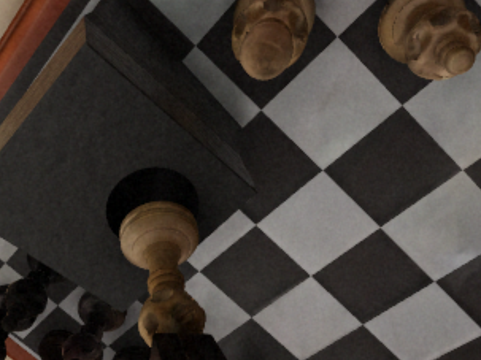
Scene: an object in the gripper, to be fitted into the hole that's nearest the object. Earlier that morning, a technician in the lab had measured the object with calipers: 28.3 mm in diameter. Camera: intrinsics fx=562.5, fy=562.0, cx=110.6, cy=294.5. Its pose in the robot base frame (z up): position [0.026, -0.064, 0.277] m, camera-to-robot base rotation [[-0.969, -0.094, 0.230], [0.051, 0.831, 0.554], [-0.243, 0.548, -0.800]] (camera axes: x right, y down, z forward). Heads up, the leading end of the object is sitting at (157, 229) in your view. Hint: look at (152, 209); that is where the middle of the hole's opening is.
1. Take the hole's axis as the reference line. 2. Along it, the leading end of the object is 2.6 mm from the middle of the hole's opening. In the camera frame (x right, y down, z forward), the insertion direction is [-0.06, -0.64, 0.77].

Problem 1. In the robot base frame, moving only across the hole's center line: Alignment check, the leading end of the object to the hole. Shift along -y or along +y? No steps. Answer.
-y

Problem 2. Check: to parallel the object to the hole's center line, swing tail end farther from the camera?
No

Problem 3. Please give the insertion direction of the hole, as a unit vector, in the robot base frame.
[0.29, -0.11, -0.95]

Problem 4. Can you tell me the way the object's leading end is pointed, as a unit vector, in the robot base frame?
[0.26, -0.26, -0.93]

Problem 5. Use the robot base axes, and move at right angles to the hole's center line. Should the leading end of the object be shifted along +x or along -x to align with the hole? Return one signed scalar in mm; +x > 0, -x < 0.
1

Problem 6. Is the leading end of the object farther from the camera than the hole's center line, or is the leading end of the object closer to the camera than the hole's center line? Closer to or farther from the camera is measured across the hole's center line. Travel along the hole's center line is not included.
Farther

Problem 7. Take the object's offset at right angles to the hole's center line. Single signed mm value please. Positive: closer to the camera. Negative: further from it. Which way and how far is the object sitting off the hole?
-7

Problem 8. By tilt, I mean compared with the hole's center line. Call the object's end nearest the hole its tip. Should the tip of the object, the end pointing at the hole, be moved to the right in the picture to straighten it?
No

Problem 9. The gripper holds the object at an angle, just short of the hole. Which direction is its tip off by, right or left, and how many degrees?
Right, 3 degrees

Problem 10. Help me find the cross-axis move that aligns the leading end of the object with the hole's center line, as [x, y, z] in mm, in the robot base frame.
[1.4, -6.9, 1.2]
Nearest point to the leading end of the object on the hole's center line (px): (153, 213)
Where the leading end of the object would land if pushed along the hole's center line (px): (157, 225)
